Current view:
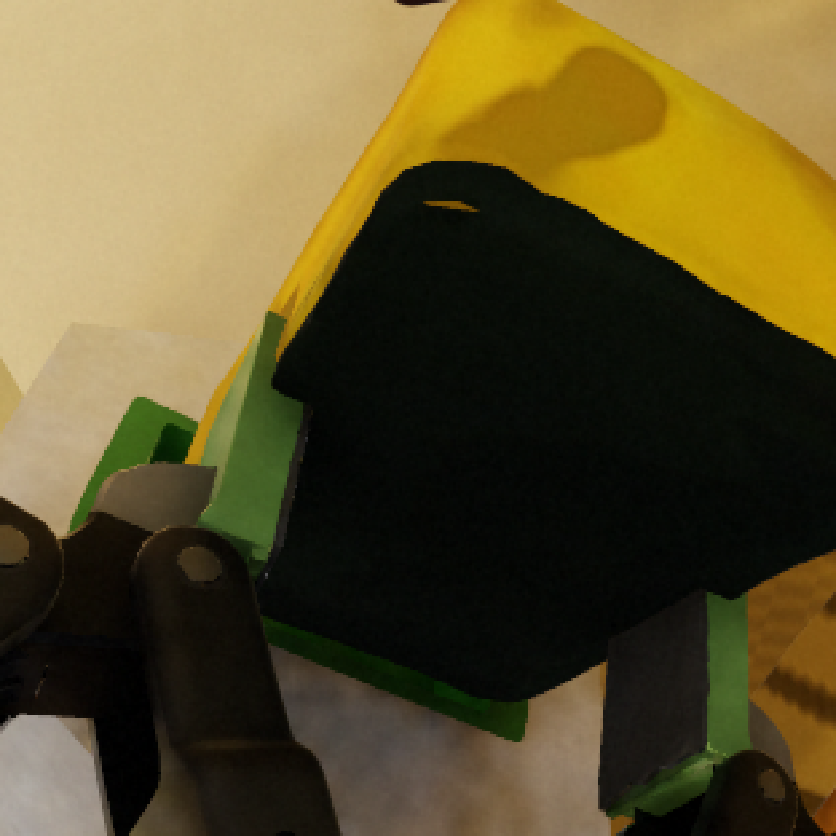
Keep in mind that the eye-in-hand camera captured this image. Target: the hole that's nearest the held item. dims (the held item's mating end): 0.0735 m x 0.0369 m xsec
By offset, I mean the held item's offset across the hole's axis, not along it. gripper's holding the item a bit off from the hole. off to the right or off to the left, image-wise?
to the right

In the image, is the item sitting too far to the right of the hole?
Yes

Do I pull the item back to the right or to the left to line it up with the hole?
left

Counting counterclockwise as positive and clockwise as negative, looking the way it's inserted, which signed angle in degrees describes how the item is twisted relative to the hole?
2°

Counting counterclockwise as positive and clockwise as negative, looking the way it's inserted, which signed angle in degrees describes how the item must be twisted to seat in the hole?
-2°

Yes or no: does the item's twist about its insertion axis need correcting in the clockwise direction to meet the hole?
Yes

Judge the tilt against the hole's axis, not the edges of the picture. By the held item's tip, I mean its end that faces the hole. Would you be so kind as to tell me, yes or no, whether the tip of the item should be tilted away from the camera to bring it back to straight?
No

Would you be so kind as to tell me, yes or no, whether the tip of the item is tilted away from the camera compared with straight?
Yes
